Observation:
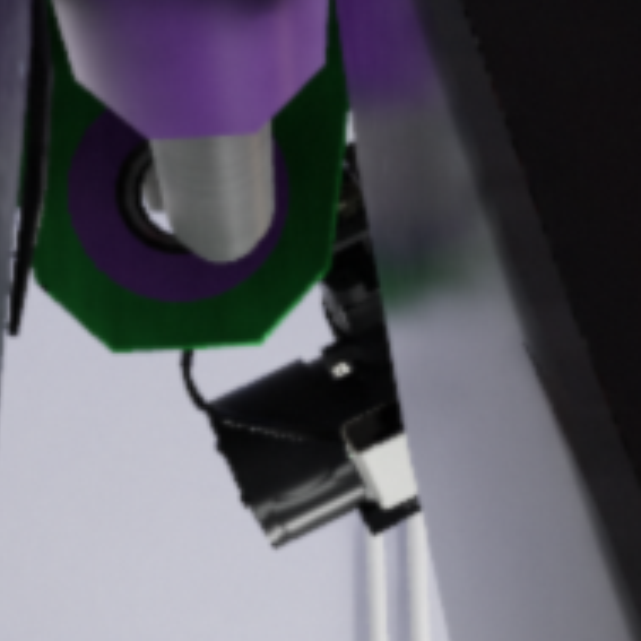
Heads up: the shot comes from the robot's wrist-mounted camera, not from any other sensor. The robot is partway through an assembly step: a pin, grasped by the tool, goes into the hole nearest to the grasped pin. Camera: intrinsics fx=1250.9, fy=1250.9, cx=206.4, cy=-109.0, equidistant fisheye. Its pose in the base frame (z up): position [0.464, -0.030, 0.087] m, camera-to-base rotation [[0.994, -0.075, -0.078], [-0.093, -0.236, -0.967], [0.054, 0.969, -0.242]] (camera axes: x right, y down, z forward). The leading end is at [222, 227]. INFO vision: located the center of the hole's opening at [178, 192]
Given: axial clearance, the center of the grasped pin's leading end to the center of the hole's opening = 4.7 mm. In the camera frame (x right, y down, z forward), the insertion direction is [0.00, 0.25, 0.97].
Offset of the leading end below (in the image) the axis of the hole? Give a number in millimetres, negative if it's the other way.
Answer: +3
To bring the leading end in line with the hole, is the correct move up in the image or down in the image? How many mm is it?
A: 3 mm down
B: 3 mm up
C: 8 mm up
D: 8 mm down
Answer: B
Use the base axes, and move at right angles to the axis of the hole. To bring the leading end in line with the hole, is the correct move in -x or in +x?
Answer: -x
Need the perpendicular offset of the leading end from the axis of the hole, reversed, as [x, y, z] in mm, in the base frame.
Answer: [-3.3, 0.3, -3.0]
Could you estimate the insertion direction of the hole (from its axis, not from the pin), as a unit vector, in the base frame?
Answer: [-0.09, -1.00, 0.01]
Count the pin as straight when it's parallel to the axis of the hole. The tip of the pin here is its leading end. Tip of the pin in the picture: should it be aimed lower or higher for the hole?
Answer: higher
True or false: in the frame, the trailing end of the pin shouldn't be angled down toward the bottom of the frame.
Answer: False
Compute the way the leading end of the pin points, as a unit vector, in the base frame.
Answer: [-0.05, -0.91, 0.41]
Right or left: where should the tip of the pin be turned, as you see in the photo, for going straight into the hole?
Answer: left
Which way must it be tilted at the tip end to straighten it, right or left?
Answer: left
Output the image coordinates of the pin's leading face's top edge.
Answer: [223, 189]
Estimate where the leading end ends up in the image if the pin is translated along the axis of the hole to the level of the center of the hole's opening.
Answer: [221, 227]
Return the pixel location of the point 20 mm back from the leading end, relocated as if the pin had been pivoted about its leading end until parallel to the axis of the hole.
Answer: [225, 232]
